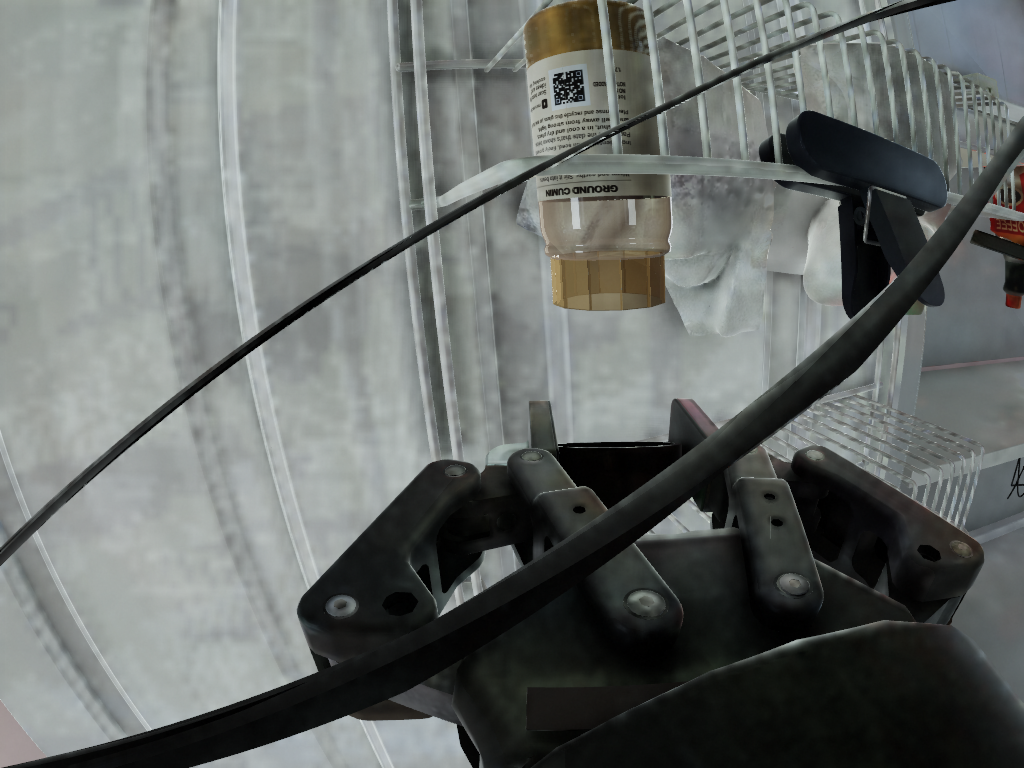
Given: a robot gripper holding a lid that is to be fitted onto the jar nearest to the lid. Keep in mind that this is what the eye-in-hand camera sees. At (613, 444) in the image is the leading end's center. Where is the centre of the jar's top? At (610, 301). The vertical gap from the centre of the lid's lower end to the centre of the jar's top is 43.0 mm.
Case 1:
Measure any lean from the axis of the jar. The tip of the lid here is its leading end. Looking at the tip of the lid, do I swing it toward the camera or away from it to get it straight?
Toward

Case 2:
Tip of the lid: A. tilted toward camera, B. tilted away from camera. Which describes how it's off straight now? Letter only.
B

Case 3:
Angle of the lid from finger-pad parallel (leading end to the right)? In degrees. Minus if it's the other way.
1

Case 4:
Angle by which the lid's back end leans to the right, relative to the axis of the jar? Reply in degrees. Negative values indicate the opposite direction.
0

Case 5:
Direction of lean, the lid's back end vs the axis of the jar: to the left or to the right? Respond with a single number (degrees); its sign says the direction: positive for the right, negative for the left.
0

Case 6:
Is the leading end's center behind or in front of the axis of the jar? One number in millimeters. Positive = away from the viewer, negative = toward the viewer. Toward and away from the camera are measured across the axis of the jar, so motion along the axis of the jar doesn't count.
-22

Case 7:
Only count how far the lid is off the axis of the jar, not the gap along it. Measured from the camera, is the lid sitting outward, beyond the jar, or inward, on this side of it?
Inward

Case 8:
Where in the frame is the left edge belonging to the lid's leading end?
(545, 444)

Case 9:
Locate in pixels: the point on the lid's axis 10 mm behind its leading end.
(613, 475)

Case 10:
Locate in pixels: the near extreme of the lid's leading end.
(613, 447)

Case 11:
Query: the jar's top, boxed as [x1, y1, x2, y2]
[554, 292, 665, 311]

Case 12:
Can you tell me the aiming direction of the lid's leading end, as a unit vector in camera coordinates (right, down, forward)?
[0.00, -1.00, 0.08]

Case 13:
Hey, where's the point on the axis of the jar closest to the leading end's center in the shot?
(612, 418)

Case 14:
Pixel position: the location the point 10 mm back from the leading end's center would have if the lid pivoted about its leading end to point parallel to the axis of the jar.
(613, 471)

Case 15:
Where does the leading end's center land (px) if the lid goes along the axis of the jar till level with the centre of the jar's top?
(611, 312)
